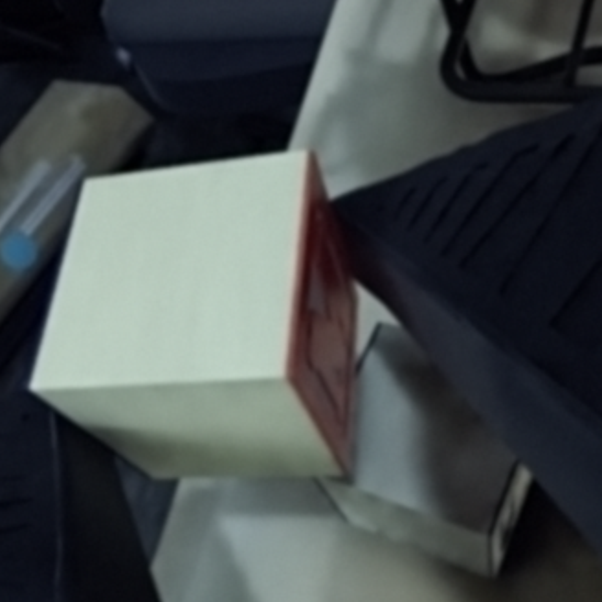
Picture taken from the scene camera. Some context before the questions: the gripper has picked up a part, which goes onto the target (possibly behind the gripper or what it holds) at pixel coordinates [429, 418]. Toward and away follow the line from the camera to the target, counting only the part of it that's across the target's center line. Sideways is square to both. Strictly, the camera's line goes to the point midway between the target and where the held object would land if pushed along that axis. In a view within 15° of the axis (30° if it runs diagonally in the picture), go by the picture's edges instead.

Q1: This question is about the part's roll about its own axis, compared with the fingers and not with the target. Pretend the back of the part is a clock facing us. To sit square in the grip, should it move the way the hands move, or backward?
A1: It should move backward, 33°.

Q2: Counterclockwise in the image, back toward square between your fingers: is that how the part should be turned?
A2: Yes

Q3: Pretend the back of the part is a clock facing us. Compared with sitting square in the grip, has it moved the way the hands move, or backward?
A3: It has moved the way the hands move, 33°.

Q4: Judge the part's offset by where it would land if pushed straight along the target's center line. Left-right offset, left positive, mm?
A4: 21.6 mm

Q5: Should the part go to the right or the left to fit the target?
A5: It should go to the right.

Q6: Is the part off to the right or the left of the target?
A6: It's off to the left.

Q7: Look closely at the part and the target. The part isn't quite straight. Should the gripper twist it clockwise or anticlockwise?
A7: clockwise

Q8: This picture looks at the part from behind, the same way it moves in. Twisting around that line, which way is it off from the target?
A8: Counterclockwise.

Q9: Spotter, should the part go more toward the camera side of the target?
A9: Yes

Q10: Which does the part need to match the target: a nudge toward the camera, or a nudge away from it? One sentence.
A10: It needs a nudge toward the camera.
